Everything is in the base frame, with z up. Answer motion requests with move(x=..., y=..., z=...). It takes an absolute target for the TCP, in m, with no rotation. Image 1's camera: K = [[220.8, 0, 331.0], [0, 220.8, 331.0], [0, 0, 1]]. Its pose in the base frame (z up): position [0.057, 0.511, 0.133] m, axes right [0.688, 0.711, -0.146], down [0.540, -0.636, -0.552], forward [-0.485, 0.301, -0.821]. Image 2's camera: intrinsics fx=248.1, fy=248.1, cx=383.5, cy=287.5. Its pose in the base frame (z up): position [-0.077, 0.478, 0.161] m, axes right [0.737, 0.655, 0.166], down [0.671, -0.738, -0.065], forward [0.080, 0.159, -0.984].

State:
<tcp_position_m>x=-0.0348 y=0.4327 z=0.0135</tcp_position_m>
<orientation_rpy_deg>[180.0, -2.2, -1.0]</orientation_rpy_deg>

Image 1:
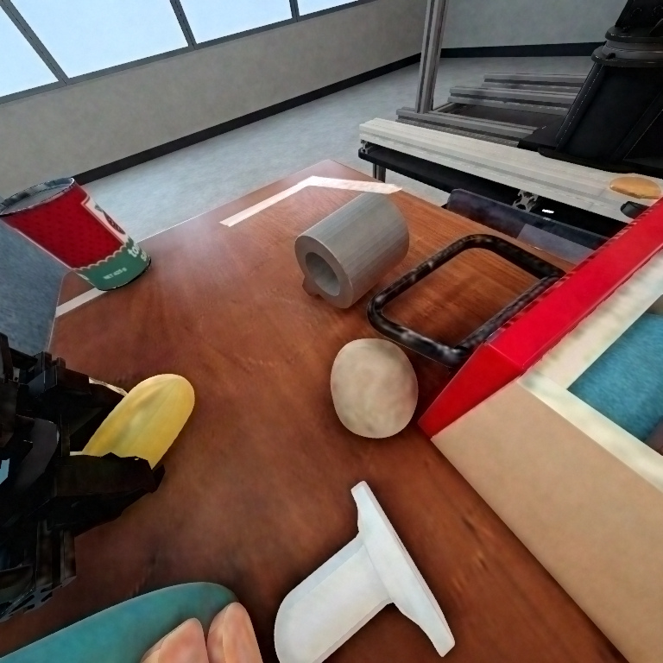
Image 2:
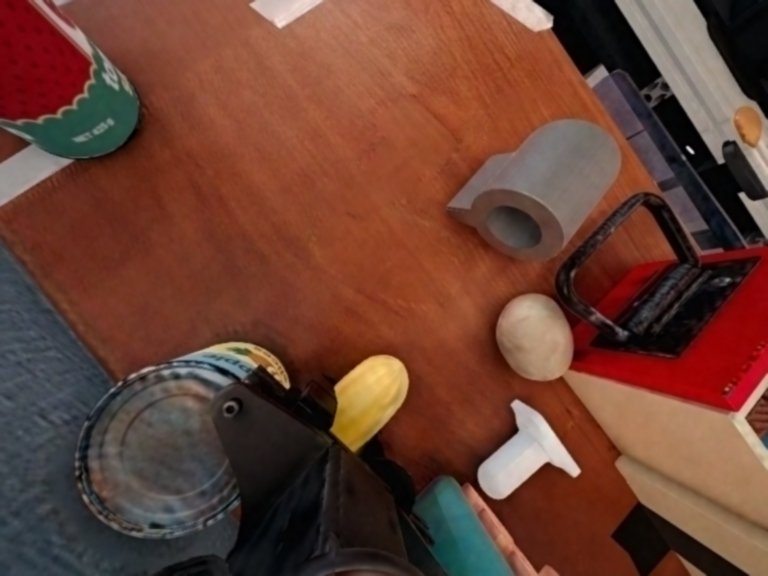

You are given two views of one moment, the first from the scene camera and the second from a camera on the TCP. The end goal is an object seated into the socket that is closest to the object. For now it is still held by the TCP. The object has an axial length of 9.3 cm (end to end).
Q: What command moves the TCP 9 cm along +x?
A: move(x=0.0552, y=0.4327, z=0.0135)
